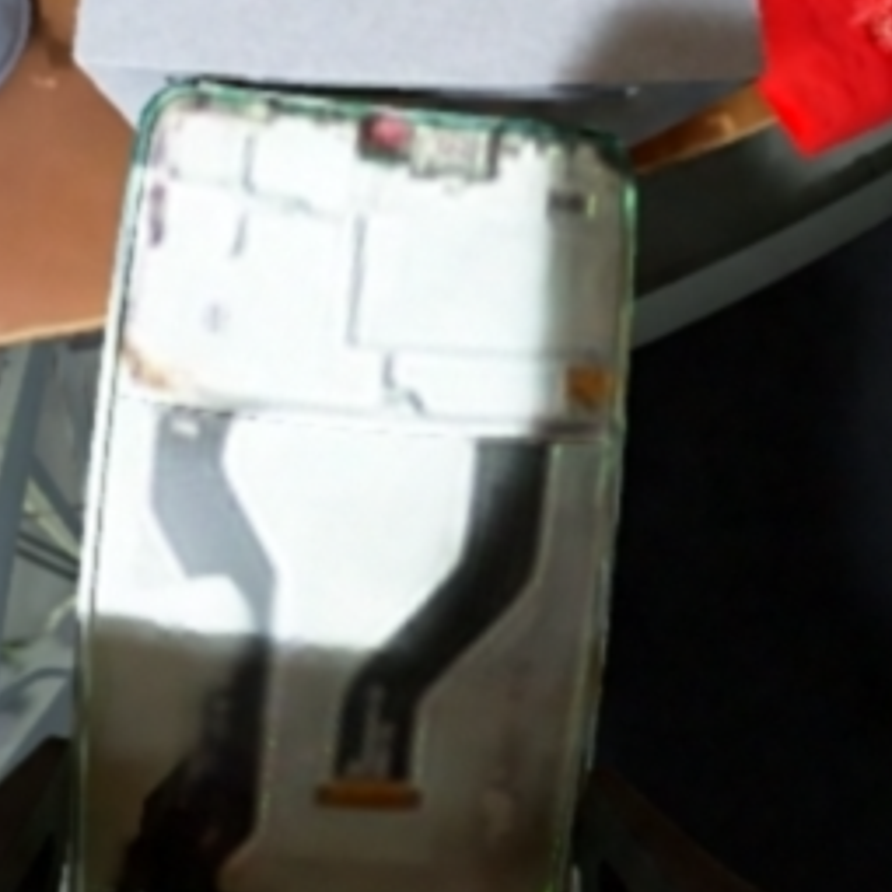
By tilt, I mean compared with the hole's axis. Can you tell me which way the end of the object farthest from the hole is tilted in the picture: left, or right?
Left

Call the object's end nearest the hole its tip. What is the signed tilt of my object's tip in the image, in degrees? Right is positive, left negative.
5.2°

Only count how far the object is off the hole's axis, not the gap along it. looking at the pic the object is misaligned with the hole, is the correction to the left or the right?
to the right

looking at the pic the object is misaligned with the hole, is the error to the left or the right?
to the left

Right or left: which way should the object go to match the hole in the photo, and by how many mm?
Right, 1.8 mm
